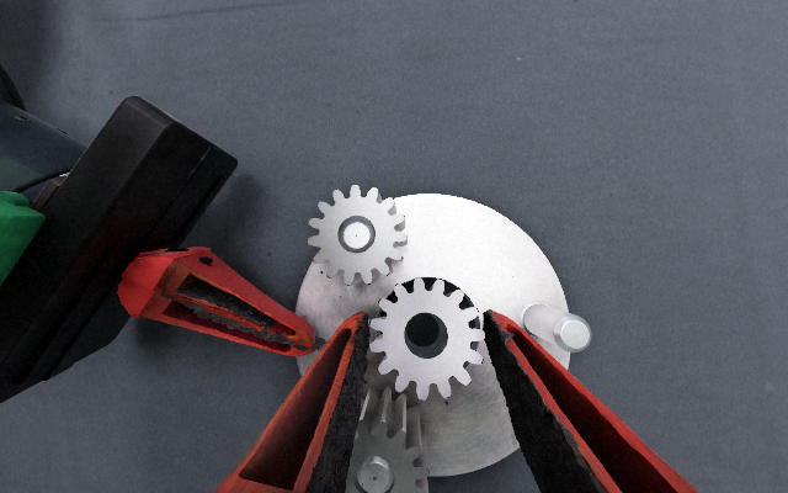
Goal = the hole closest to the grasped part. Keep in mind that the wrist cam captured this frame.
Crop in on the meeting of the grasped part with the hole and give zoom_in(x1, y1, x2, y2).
zoom_in(320, 230, 520, 430)
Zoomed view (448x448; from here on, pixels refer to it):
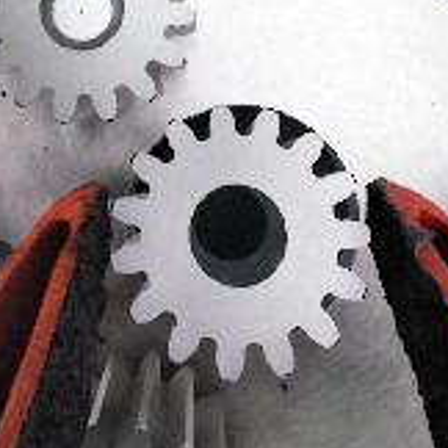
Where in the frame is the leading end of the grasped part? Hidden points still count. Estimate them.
(230, 221)
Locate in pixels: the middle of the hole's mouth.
(242, 220)
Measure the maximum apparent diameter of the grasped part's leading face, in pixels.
217 px
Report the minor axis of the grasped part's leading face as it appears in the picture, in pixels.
203 px
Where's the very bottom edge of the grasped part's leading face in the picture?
(232, 336)
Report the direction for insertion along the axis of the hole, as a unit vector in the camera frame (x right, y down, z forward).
[0.05, 0.08, 1.00]
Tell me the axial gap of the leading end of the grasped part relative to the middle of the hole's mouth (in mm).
8.4 mm
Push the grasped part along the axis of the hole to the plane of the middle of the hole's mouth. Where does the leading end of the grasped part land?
(227, 211)
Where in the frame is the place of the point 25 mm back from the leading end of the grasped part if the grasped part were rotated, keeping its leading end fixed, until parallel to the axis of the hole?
(240, 264)
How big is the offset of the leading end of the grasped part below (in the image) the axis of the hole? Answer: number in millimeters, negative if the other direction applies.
-1.9
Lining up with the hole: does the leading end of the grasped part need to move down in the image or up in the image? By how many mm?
down, 1.9 mm
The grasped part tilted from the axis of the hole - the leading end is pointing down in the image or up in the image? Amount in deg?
down, 10°
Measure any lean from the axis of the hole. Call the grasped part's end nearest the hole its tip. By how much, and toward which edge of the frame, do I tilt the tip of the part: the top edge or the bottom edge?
10° toward the top edge
